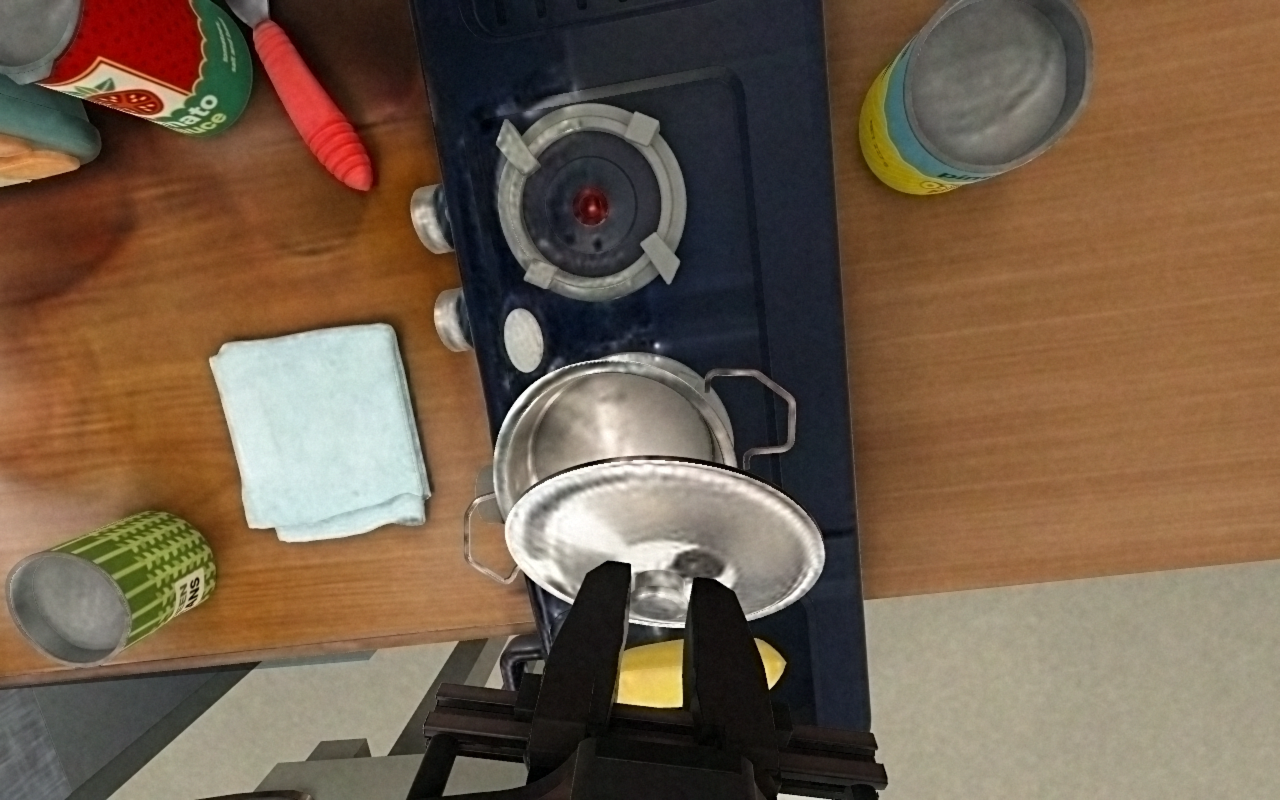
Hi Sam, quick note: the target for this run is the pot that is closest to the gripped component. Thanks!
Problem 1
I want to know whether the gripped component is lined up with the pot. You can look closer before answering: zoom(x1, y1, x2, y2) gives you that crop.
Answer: zoom(390, 230, 920, 760)
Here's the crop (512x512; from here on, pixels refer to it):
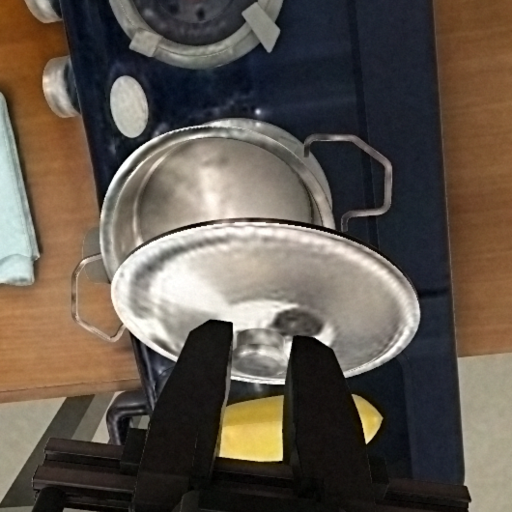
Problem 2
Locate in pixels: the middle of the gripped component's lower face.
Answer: x=263, y=313
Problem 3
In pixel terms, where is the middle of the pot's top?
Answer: x=214, y=245
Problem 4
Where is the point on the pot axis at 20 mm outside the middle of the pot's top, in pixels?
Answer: x=207, y=265
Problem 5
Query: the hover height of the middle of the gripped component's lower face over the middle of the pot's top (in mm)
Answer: 36.7 mm
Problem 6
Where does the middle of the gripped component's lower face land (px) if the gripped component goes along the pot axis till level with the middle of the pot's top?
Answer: x=266, y=267
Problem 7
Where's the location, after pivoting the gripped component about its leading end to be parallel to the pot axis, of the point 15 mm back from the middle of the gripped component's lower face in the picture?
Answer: x=261, y=339
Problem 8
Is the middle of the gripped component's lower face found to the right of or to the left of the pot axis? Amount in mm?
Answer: Right, 21.3 mm
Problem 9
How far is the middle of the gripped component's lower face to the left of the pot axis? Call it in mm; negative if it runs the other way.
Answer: -21.3
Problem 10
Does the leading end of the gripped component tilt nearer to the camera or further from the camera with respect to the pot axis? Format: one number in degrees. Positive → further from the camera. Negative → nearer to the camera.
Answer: -33
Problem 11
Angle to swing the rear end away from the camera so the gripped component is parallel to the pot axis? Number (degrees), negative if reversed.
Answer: -33
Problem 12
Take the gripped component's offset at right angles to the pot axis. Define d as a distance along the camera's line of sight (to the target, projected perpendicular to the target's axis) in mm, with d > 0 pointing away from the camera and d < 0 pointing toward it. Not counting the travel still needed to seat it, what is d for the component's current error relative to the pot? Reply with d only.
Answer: 4.8
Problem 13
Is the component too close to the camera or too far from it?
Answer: Too far
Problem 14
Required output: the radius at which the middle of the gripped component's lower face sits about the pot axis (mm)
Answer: 21.8 mm
